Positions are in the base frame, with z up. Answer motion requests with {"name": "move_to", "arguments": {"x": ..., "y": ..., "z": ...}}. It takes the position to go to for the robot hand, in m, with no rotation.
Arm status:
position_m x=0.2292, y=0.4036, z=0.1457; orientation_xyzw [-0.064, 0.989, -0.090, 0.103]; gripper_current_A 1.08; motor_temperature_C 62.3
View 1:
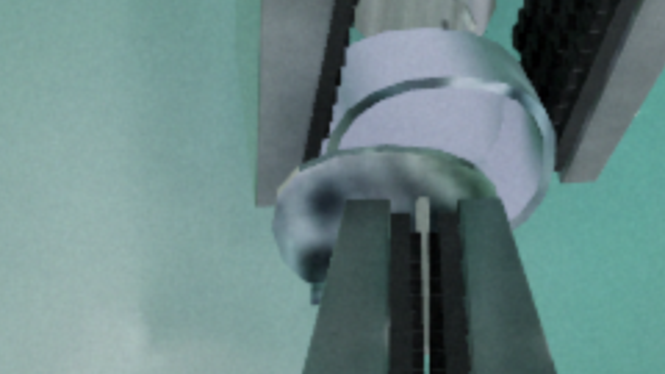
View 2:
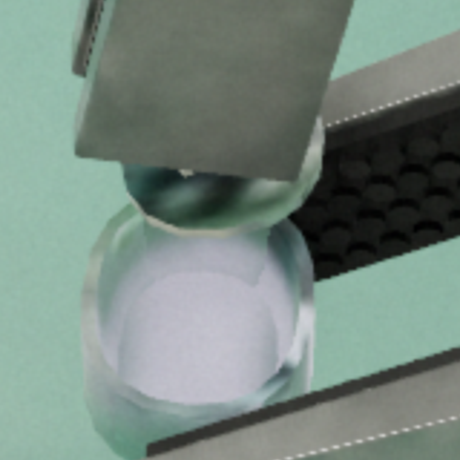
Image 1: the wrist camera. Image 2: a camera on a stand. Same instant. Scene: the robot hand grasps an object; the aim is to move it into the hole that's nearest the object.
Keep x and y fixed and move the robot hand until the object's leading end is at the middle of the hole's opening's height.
{"name": "move_to", "arguments": {"x": 0.2292, "y": 0.4036, "z": 0.1319}}
